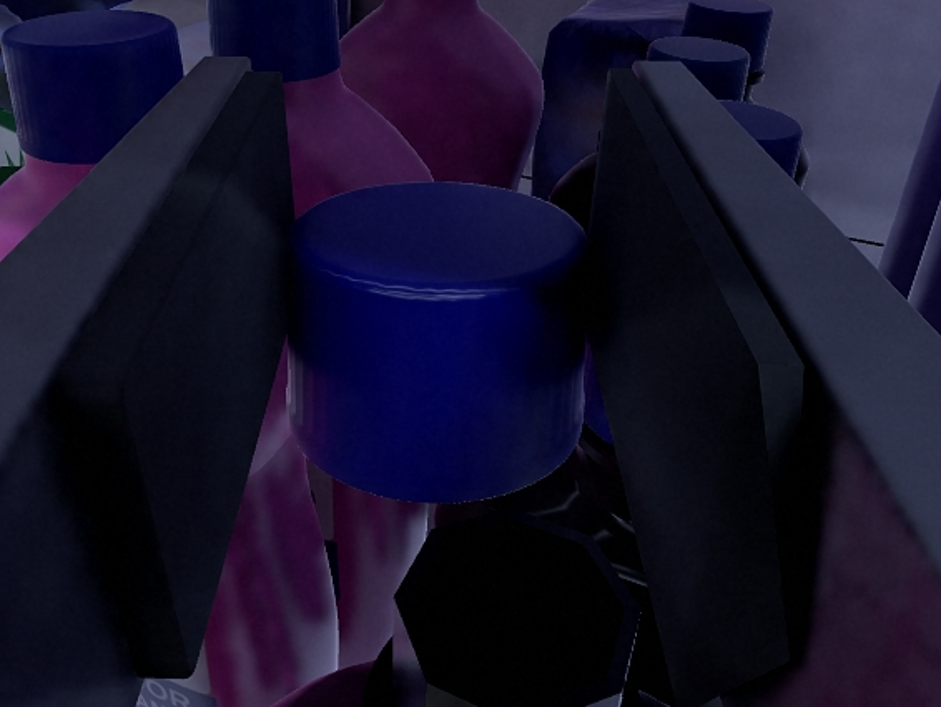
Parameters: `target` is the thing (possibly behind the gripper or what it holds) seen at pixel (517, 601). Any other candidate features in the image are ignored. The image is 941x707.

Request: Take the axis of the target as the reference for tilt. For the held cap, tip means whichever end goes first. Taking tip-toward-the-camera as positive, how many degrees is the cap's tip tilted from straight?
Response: 6 degrees
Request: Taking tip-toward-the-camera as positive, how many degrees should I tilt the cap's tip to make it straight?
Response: -6 degrees
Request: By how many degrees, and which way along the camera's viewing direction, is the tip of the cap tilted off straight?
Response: 6° toward the camera
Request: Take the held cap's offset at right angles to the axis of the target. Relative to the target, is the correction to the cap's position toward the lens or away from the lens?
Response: Toward the lens
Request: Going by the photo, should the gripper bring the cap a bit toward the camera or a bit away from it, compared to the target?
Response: A bit toward the camera, 10.0 mm.
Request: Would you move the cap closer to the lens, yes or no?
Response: Yes
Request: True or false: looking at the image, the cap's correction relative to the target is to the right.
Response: True
